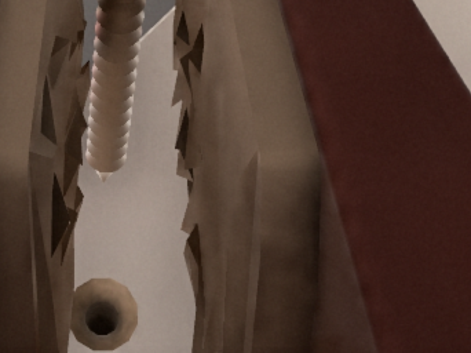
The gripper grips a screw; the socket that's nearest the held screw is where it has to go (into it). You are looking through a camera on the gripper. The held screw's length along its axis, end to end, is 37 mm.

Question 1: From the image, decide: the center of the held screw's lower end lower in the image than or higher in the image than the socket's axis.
Higher
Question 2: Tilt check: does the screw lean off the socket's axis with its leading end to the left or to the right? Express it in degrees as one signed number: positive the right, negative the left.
-2
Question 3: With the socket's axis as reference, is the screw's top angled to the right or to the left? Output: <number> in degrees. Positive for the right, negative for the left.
2
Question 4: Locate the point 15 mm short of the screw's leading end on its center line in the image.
[112, 89]
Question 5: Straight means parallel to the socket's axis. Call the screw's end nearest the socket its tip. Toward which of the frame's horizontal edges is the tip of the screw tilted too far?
Toward the bottom edge
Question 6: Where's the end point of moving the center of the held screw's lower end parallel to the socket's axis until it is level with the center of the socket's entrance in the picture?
[97, 246]
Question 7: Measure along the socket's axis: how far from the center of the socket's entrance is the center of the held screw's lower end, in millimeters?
Unclear when looking along the axis: about 20 to 33 mm. A look from the side would settle it.
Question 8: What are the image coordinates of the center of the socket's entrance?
[102, 313]
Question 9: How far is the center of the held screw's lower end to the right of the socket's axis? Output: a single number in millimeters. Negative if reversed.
-0.4
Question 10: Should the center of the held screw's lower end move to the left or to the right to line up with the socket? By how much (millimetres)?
0.4 mm right
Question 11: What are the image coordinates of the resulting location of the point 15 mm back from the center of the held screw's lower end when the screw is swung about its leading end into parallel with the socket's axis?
[108, 124]
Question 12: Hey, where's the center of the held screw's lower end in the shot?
[103, 183]
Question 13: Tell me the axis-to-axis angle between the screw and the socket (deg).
12
